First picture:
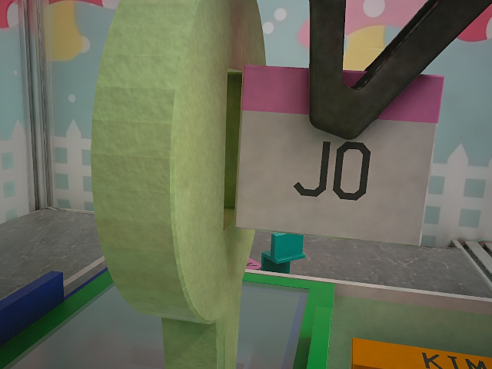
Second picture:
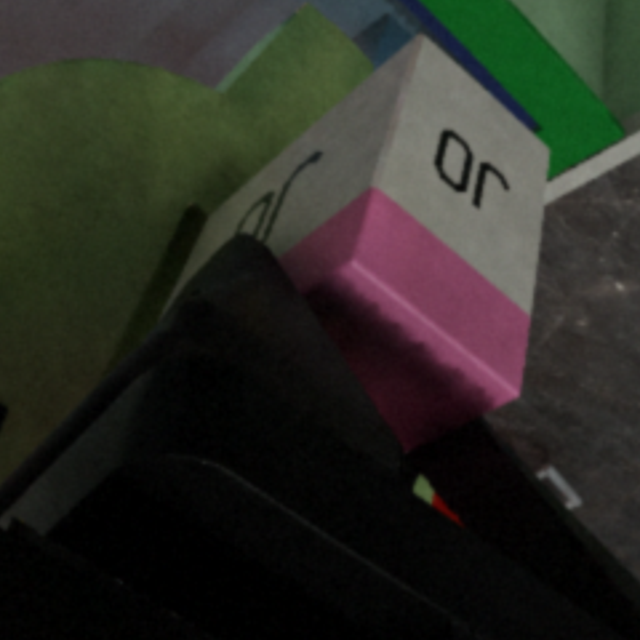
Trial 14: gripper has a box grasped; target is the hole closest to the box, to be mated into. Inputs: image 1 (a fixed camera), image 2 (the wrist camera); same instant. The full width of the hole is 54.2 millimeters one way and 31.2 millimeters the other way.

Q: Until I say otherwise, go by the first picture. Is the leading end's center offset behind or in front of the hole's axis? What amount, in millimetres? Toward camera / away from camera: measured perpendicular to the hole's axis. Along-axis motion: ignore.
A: In front, 3.2 mm
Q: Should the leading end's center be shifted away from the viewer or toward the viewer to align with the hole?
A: Away
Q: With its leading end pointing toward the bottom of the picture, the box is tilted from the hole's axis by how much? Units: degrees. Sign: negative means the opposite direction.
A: -1
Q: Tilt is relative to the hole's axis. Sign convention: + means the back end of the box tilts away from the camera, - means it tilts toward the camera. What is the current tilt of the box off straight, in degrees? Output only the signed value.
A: +4
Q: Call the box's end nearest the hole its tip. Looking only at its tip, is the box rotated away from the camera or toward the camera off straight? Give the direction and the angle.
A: Toward the camera, 4°
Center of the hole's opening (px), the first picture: (236, 147)
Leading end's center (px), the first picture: (244, 144)
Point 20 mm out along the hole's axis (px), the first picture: (291, 151)
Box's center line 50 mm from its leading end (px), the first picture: (390, 156)
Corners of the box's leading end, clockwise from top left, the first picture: (242, 64), (255, 69), (246, 207), (233, 228)
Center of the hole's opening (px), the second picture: (205, 352)
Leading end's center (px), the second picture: (227, 362)
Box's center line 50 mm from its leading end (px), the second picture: (421, 228)
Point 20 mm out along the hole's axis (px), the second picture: (277, 312)
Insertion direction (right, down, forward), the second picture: [-0.62, 0.38, 0.68]
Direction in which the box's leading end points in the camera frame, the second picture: [-0.58, 0.44, 0.69]
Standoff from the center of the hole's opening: 3.7 mm
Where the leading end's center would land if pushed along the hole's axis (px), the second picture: (215, 369)
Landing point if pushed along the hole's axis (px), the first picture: (234, 144)
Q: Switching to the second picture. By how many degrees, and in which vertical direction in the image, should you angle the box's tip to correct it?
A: 4° up
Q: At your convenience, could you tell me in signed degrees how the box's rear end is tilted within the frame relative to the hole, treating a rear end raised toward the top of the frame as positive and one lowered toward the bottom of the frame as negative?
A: +4°
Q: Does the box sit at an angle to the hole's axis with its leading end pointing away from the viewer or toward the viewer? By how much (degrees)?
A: Away, 1°
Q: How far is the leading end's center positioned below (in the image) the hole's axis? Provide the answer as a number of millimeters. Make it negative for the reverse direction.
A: 3.5
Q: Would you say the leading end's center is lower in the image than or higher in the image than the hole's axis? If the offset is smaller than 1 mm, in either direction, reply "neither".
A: Lower
